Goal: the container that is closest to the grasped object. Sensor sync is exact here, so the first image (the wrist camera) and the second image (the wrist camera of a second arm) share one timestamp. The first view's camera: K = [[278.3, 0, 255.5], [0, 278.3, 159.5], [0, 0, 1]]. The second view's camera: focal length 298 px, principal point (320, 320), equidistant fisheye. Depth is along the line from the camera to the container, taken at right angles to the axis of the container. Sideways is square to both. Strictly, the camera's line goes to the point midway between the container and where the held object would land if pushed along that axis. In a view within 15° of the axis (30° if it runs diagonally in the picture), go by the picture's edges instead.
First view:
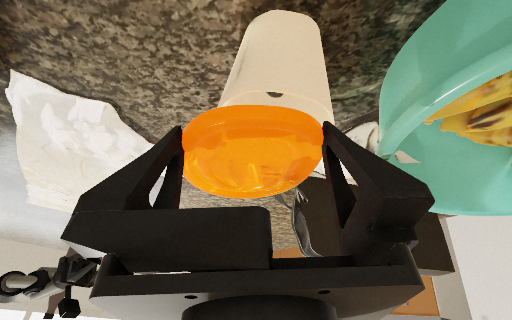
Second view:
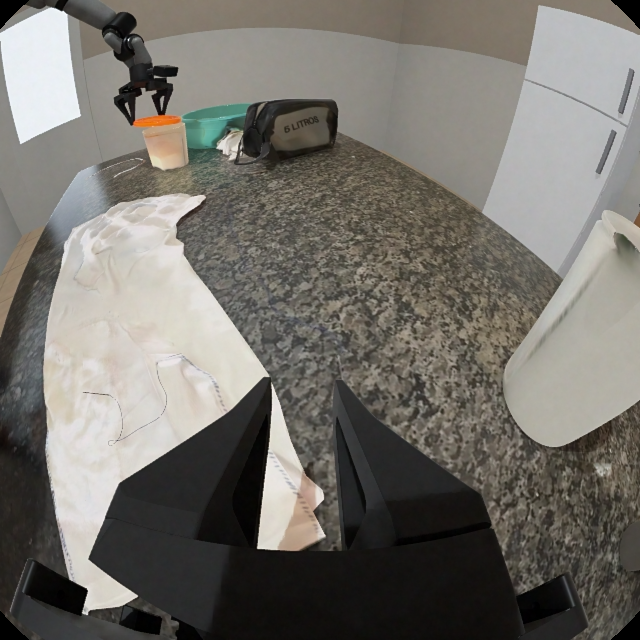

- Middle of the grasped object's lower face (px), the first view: (247, 158)
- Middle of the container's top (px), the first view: (266, 145)
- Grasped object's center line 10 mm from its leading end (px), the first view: (248, 170)
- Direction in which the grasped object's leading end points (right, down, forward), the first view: [-0.03, -0.90, 0.44]
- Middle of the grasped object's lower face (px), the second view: (156, 122)
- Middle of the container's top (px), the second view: (163, 127)
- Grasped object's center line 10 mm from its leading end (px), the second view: (156, 118)
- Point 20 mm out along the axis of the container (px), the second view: (162, 119)
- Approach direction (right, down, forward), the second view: [-0.06, 0.66, 0.75]
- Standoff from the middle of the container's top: 15.8 mm
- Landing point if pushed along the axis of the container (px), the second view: (157, 129)
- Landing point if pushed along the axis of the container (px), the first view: (250, 141)
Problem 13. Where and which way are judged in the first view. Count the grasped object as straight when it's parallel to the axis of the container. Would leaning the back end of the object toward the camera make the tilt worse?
No
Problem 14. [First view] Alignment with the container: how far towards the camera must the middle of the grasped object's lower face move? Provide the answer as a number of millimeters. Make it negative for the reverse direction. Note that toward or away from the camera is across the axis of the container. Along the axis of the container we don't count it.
-3.4
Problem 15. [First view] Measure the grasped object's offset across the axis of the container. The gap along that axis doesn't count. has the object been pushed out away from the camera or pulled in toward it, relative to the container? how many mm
pulled in toward the camera, 3.4 mm
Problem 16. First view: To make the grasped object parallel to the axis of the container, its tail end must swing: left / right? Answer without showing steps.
Left
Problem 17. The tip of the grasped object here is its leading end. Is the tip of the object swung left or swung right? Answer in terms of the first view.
It's swung left.
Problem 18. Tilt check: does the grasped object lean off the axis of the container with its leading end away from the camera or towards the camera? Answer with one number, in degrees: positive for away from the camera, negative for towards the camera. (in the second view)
-1
